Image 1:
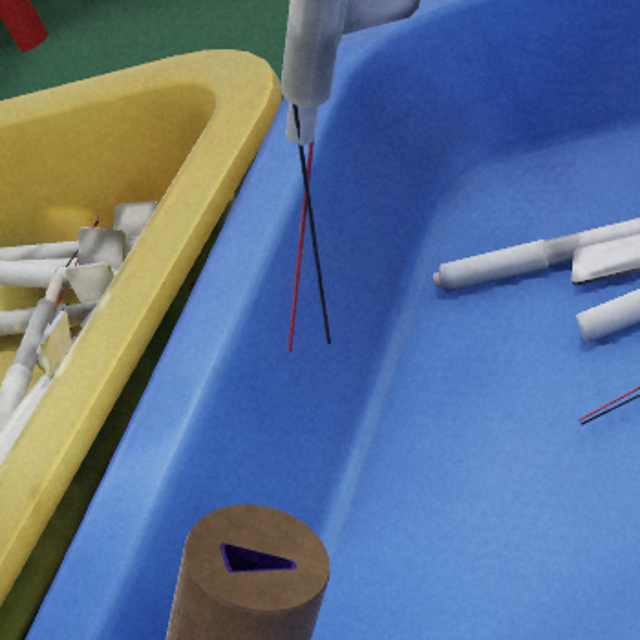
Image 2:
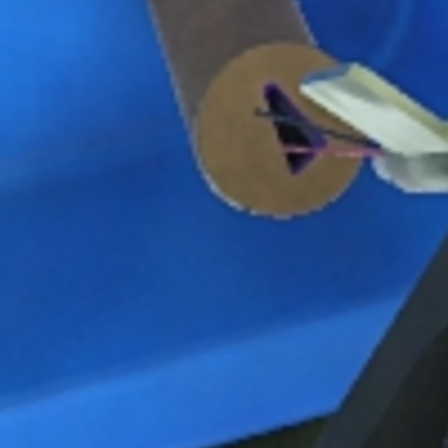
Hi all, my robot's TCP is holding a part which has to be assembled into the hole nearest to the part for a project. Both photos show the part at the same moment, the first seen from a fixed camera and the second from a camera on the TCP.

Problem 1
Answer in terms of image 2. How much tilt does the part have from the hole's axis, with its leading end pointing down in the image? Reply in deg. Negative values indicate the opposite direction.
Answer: 1
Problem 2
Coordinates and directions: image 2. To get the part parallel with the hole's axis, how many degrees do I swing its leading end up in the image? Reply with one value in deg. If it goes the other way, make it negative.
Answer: 1
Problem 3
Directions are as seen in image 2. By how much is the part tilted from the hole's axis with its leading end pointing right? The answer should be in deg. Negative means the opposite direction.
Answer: -12
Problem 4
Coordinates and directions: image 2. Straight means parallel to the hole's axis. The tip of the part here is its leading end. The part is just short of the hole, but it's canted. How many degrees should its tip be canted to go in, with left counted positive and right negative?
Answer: -12°
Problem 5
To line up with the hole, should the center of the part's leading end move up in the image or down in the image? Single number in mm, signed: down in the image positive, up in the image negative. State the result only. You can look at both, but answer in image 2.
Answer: -1.0
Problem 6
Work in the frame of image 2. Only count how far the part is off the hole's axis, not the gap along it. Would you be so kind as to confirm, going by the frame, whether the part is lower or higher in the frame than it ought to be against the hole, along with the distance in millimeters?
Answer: Lower, 1.0 mm
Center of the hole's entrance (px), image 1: (258, 556)
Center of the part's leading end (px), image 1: (309, 348)
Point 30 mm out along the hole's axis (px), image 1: (311, 340)
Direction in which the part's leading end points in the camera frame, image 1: [-0.10, 0.50, 0.86]
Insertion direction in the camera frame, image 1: [-0.19, 0.64, 0.74]
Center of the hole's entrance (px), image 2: (283, 128)
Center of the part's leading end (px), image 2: (268, 130)
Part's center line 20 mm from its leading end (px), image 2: (341, 118)
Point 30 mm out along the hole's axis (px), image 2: (305, 116)
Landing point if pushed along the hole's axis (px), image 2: (253, 139)
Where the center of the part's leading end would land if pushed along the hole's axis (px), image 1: (262, 537)
